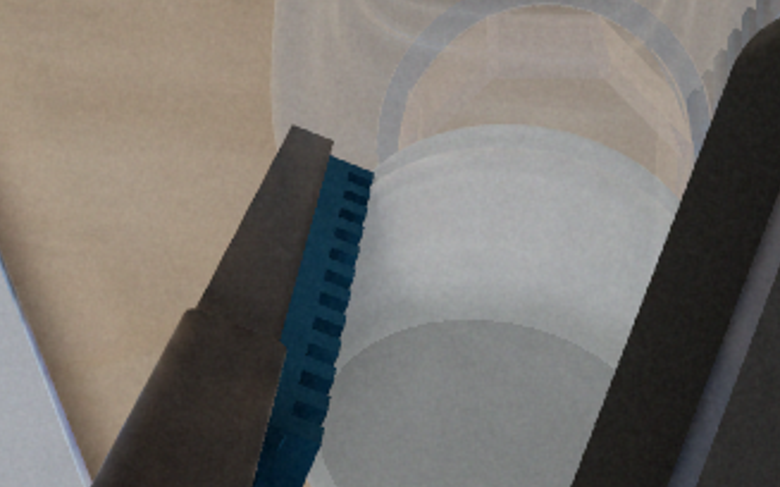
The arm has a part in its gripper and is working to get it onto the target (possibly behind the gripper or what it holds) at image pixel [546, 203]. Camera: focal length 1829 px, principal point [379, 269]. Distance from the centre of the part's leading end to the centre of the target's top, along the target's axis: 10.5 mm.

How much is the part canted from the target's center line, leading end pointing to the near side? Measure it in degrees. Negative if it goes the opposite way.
17.2

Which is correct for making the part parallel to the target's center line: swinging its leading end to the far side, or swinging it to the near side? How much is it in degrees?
far side, 17.2°

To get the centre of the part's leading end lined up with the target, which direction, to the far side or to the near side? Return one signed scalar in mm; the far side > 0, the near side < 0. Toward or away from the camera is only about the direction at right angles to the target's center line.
-2.2

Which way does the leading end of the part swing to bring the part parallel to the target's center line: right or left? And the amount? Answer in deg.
left, 8.8°

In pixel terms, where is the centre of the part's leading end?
[521, 270]

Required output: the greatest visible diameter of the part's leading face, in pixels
379 px

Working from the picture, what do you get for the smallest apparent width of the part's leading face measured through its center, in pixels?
292 px

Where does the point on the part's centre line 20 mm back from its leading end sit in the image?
[491, 436]

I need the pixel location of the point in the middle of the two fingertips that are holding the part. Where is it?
[510, 320]

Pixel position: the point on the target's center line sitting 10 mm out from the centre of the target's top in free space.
[550, 242]

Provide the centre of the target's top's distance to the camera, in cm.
16.3 cm

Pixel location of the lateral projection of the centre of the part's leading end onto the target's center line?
[550, 244]

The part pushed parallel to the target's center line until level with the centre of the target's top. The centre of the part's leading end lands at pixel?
[518, 228]

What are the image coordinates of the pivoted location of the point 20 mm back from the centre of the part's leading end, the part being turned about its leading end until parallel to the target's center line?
[527, 368]

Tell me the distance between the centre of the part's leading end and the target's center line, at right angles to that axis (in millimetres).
3.4 mm
